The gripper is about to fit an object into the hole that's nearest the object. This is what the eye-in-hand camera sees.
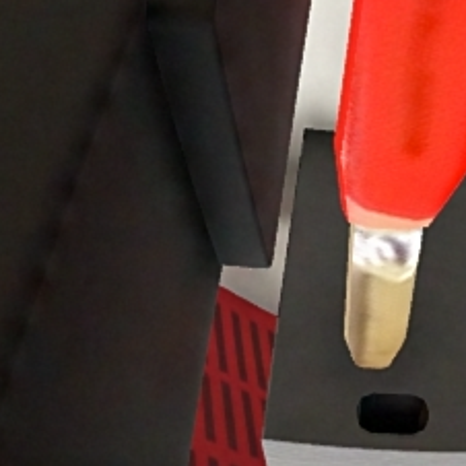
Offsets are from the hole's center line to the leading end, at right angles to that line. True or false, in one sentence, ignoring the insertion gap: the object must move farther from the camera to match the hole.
False, it must not move farther from the camera.
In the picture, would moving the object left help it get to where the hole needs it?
No
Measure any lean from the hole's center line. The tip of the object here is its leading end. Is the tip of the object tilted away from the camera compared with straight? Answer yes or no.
no
